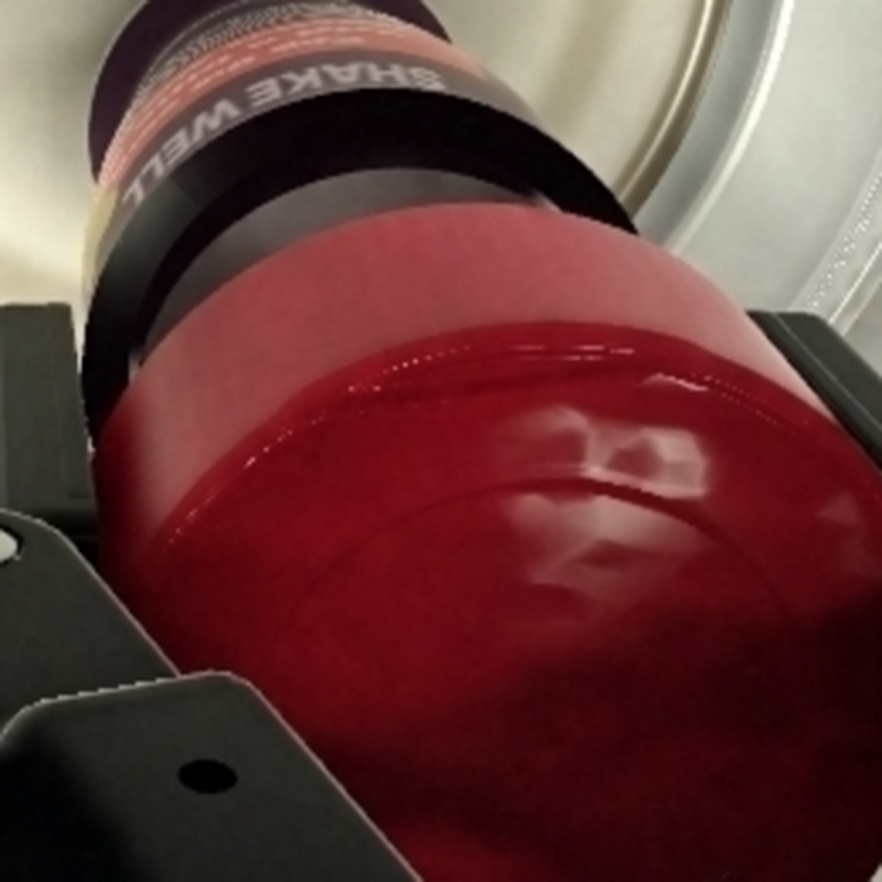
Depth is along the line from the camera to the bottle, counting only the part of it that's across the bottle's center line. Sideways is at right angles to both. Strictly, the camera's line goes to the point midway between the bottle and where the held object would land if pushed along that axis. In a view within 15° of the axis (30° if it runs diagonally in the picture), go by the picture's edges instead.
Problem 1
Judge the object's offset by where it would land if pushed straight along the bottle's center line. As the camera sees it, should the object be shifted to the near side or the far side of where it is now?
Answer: the far side
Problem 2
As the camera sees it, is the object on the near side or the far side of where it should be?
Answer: the near side
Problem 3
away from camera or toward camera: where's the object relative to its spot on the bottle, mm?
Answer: toward camera, 3.0 mm
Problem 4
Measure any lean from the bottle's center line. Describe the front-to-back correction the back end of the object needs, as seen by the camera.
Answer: Leaning toward the camera
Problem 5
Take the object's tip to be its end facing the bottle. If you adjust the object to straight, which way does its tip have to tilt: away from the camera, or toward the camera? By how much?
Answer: Away from the camera, 5 degrees
